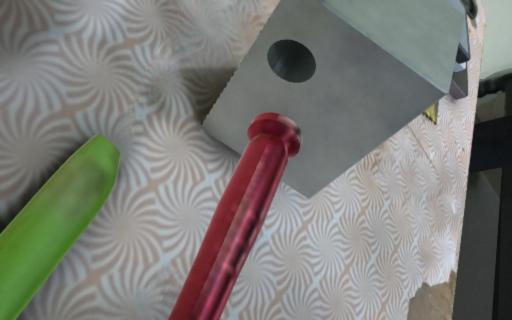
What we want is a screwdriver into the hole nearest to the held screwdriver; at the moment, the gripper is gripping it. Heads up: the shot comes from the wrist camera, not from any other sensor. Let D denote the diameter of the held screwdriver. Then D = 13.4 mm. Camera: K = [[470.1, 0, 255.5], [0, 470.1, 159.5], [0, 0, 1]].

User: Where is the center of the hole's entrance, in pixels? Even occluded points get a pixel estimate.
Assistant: (291, 61)

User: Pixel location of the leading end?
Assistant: (277, 131)

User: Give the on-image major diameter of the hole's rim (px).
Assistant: 52 px

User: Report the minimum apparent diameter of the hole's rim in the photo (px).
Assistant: 40 px

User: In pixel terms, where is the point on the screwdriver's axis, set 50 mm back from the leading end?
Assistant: (196, 313)

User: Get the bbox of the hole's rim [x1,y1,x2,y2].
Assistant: [267, 39, 316, 82]

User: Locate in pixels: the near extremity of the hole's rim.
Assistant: (300, 43)

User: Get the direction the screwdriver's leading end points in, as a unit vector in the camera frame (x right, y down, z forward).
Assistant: [0.32, -0.70, 0.64]

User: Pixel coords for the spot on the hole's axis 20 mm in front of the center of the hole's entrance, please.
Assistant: (265, 107)

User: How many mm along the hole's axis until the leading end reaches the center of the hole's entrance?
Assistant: 25.5 mm

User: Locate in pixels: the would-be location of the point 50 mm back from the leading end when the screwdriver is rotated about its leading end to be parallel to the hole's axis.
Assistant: (183, 312)

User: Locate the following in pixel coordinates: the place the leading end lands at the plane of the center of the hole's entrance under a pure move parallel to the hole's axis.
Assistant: (308, 70)

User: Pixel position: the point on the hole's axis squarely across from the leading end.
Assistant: (257, 121)

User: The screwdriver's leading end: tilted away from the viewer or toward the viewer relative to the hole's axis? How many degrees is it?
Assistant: away, 3°

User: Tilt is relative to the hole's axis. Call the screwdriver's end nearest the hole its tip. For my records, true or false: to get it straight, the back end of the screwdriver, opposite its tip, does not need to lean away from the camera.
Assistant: False

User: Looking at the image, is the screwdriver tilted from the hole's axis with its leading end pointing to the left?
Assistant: yes
